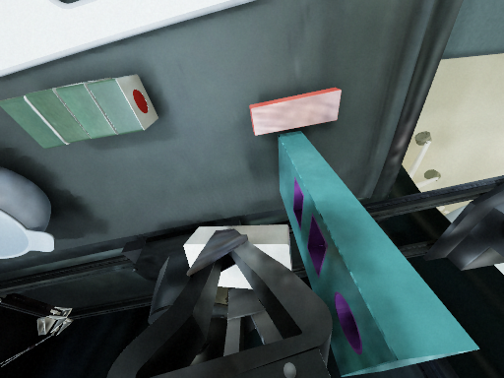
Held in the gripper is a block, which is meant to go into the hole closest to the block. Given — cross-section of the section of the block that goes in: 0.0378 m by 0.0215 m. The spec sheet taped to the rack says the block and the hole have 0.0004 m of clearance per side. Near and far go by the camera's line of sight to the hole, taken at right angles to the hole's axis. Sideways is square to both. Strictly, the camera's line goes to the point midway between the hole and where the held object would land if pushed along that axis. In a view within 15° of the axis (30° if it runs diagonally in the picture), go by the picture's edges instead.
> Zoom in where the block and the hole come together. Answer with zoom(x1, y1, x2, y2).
zoom(130, 120, 380, 370)
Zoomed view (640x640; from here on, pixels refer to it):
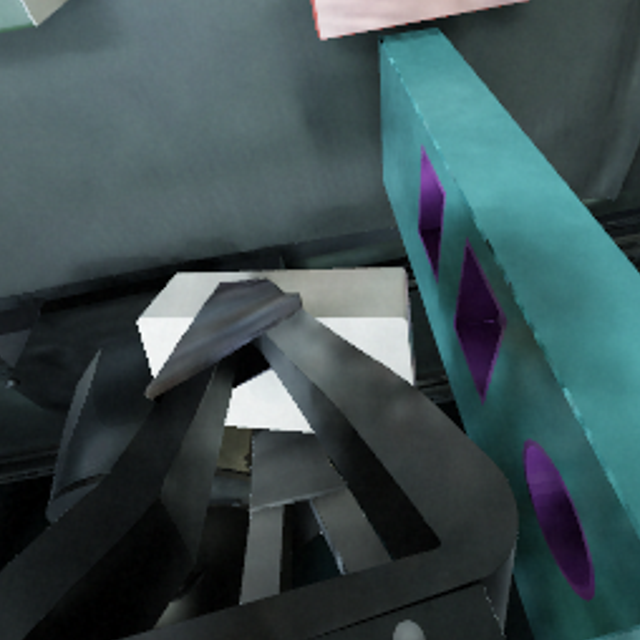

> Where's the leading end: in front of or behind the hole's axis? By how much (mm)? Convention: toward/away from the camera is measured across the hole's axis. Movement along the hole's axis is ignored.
Hard to tell from this view: probably between 7 mm in front and 4 mm behind. I'd look again from closer, or from another side.

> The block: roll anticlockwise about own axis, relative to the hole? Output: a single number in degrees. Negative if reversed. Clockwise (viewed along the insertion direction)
20.5

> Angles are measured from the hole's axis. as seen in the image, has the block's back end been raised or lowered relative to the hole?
it's been raised.

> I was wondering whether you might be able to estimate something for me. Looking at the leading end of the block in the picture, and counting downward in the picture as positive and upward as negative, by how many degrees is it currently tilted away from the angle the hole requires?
+9.8°

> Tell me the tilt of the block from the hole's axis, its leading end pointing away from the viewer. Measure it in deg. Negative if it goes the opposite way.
-8.6

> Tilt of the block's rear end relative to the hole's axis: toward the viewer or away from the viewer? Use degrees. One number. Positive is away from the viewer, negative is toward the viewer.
8.6
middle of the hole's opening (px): [475, 324]
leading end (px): [414, 352]
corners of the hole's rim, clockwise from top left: [467, 245], [503, 321], [482, 398], [455, 325]
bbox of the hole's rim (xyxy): [455, 245, 503, 398]
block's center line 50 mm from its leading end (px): [236, 345]
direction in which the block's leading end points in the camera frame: [0.98, -0.05, -0.21]
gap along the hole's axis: 17 mm
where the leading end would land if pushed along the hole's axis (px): [480, 342]
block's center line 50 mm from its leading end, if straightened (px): [227, 380]
